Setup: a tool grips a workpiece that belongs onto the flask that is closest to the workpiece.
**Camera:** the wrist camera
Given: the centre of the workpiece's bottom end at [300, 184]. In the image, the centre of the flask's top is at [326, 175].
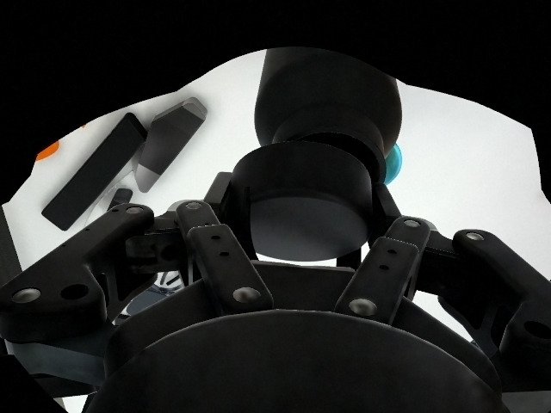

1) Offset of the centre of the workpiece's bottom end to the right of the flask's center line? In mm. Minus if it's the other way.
-11.4
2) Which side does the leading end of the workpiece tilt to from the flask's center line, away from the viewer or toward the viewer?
toward
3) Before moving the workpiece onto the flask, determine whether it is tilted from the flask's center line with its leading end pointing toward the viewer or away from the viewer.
toward
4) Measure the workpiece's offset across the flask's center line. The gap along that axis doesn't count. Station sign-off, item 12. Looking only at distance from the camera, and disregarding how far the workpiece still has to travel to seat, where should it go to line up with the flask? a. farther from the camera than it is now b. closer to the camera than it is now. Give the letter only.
a
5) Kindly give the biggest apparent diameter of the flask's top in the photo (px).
118 px
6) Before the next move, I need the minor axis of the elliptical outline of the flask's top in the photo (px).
88 px
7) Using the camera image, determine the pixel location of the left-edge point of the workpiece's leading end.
[232, 182]
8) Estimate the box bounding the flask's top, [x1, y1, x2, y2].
[268, 126, 386, 215]
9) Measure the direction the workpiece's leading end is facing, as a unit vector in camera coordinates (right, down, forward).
[0.07, -0.85, 0.52]
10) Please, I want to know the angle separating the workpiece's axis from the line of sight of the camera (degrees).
56°
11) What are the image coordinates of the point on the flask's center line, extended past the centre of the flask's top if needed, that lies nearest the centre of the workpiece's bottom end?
[326, 187]
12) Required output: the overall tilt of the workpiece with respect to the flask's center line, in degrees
13°
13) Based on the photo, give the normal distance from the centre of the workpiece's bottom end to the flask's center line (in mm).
11.5 mm
